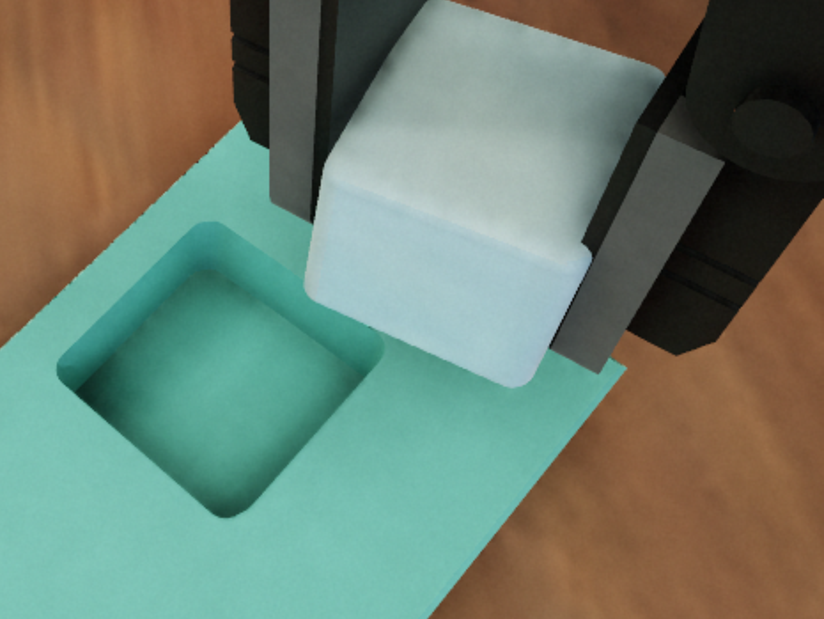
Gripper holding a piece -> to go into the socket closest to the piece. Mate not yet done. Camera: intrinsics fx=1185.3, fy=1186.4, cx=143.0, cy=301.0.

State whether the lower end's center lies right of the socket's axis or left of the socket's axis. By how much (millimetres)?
right, 22.9 mm
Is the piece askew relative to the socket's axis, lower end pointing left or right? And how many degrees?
right, 4°
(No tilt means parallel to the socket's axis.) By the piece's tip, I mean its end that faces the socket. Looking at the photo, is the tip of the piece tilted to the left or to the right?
To the right.
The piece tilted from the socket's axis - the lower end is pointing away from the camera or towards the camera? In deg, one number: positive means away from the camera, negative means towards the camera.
-3
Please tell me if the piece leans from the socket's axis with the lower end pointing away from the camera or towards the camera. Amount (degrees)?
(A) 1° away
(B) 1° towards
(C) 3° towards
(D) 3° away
C
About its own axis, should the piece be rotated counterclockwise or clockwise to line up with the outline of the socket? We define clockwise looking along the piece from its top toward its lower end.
clockwise
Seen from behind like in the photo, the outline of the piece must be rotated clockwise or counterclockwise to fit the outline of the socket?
clockwise
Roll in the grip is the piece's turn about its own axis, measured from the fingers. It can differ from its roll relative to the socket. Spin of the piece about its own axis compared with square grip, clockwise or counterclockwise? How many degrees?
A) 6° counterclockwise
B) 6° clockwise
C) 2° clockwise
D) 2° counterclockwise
A
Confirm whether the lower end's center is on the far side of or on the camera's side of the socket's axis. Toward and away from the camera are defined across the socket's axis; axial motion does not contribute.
far side
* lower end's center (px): (456, 251)
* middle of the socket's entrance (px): (219, 358)
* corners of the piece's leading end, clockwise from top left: (398, 125), (613, 206), (523, 401), (295, 300)
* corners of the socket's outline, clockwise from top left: (45, 370), (211, 208), (394, 346), (230, 529)
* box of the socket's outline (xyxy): [45, 208, 394, 529]
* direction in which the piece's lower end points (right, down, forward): [0.08, 0.51, 0.86]
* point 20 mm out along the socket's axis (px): (226, 283)
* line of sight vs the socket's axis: 24°
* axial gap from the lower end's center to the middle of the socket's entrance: 23.9 mm
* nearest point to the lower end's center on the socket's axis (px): (227, 266)
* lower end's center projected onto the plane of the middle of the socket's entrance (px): (415, 346)
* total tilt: 5°
